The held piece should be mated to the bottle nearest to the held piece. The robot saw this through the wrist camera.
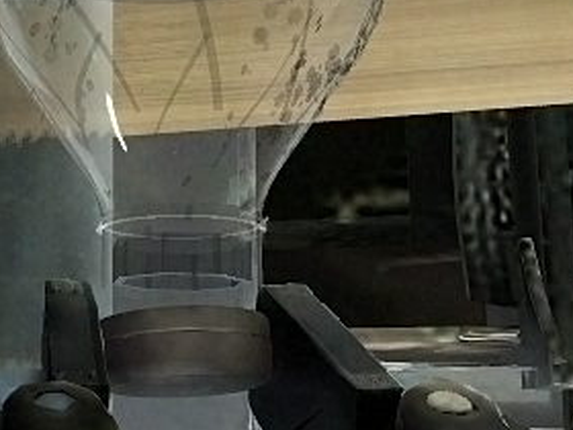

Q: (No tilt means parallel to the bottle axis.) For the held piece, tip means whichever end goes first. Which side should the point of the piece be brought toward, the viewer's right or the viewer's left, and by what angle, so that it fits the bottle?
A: The viewer's right, 3°
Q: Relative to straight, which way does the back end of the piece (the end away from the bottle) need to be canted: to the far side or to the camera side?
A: Far side
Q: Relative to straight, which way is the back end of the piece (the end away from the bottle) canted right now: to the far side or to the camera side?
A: Camera side
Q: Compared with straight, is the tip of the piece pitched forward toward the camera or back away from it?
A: The tip is pitched back away from the camera.
